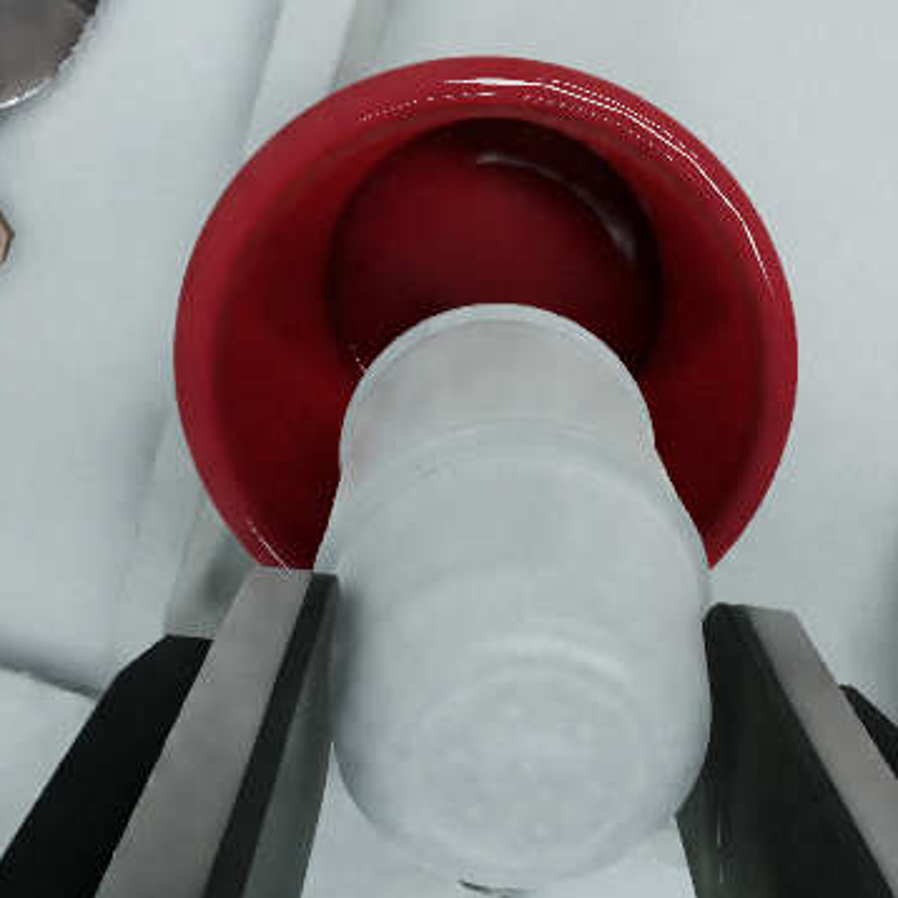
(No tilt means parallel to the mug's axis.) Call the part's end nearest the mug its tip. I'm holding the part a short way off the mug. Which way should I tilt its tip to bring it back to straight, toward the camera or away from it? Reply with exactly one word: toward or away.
toward
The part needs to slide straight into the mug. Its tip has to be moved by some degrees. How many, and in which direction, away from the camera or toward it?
4 degrees, toward the camera.
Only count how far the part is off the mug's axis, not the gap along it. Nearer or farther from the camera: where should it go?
nearer
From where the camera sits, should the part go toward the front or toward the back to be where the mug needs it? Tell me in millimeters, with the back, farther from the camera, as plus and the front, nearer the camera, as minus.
-7 mm
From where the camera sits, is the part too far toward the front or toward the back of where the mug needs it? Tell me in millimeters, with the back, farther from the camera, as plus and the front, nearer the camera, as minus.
+7 mm
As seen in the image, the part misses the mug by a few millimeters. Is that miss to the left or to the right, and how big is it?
To the right, 1 mm
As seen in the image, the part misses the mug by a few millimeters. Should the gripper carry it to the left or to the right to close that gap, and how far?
To the left, 1 mm
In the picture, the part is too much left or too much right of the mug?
Too much right
